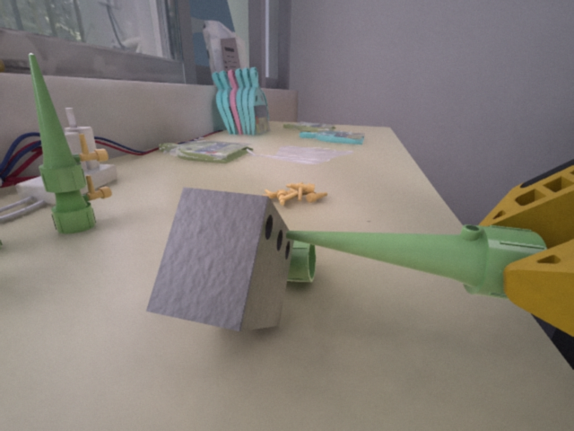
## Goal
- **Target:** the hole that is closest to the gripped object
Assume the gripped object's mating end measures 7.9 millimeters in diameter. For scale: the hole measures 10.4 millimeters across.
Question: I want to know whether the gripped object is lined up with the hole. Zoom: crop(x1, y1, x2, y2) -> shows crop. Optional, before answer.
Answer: crop(270, 190, 370, 290)
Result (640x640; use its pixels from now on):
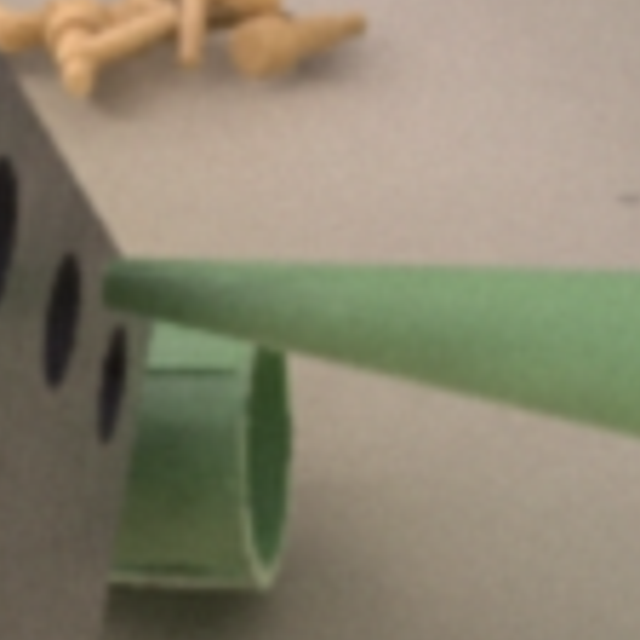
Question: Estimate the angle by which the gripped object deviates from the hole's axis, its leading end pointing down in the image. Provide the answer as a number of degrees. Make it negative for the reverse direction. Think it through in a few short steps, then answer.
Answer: Leading end at (95, 280)
30 mm back along its center line: (489, 334)
If it were straight, that would be at (489, 333)
The difference has a component of 0.9 px down in the image
At about 13.7 px/mm, that's 0.9 / 13.7 = 0.1 mm
Its back end leans asin(0.1 / 30) = 0° that way
So: 0
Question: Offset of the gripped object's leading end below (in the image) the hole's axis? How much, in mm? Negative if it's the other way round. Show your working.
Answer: Leading end at (95, 280), hole at (62, 320)
Gap along the axis ≈ 1.4 mm
Pushed straight in, it lands at (77, 278)
Its miss has a component of 44.0 px up in the image
Scale that way ≈ 13.23 px/mm
Offset = 44.0 / 13.23 = 3.3 mm
So: -3.3
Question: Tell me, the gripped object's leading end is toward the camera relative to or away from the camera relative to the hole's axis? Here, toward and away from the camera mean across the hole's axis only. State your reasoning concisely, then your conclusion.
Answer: Leading end at (95, 280), hole at (62, 320)
Gap along the axis ≈ 1.4 mm
Pushed straight in, it lands at (77, 278)
Its miss has a component of 9.5 px away from the camera
Scale that way ≈ 2.98 px/mm
Offset = 9.5 / 2.98 = 3.2 mm
So: away
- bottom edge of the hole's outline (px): (52, 389)
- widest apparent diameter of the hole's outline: 139 px
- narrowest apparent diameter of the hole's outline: 32 px
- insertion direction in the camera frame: [-0.97, -0.12, 0.22]
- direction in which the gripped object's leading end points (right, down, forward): [-0.97, -0.12, 0.22]
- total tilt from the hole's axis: 0°
